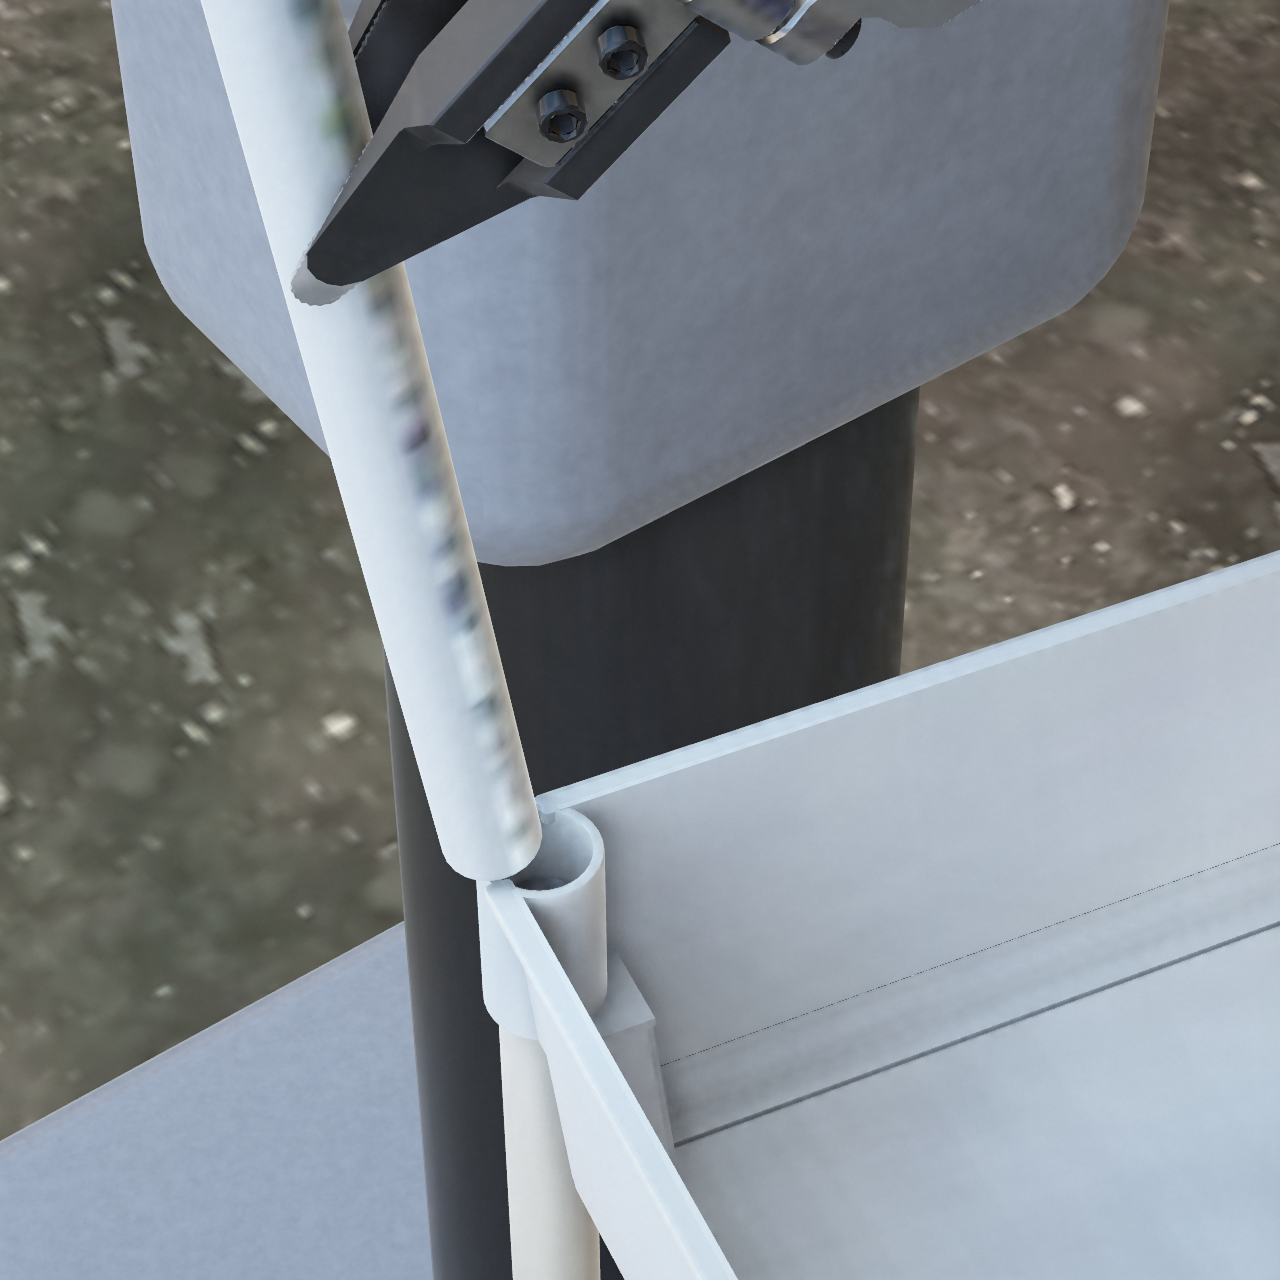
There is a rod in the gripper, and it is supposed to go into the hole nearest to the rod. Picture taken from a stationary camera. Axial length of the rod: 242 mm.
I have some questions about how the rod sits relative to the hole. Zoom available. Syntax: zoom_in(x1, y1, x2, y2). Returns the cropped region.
zoom_in(320, 480, 780, 940)
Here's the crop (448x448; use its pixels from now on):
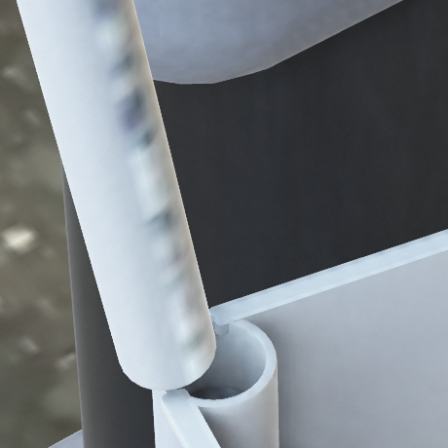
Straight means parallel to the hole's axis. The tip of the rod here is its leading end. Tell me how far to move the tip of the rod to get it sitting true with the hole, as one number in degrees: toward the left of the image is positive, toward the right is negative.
7°
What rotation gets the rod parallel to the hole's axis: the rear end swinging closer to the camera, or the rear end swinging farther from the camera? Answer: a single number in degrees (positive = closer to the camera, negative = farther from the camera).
-6
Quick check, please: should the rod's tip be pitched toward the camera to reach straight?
Yes
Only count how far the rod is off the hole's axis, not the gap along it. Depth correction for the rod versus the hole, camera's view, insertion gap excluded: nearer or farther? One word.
farther
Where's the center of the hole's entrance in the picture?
[213, 360]
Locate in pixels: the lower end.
[167, 350]
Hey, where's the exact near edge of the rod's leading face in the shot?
[170, 391]
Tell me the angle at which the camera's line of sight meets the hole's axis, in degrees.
42
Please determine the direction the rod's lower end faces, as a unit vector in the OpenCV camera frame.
[0.12, 0.63, 0.77]
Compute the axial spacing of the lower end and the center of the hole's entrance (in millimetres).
3.3
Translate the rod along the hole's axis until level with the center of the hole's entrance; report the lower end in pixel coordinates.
[168, 366]
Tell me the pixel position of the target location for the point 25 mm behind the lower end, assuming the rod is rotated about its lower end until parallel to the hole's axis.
[161, 230]
